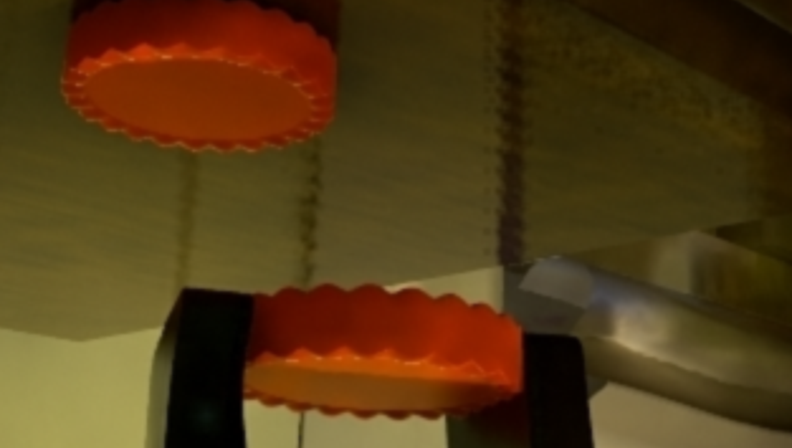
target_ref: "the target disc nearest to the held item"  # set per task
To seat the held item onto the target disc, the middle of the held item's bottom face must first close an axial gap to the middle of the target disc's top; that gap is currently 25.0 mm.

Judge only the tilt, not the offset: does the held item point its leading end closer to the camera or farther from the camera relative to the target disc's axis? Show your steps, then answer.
Leading end at (367, 327)
10 mm back along its center line: (364, 421)
If it were straight, that would be at (363, 422)
The difference has a component of 1.0 px closer to the camera
At about 1.28 px/mm, that's 1.0 / 1.28 = 0.8 mm
Its tail end leans asin(0.8 / 10) = 5° that way, so its leading end points farther from the camera
Answer: Farther

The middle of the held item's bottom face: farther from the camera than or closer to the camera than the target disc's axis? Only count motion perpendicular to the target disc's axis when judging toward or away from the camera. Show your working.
Leading end at (367, 327), target disc at (197, 107)
Gap along the axis ≈ 25.0 mm
Pushed straight on, it lands at (377, 108)
Its miss has a component of 11.9 px closer to the camera
Scale that way ≈ 3.22 px/mm
Offset = 11.9 / 3.22 = 3.7 mm
Answer: Closer
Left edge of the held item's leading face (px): (218, 316)
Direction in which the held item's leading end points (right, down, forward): [0.07, -0.93, 0.37]
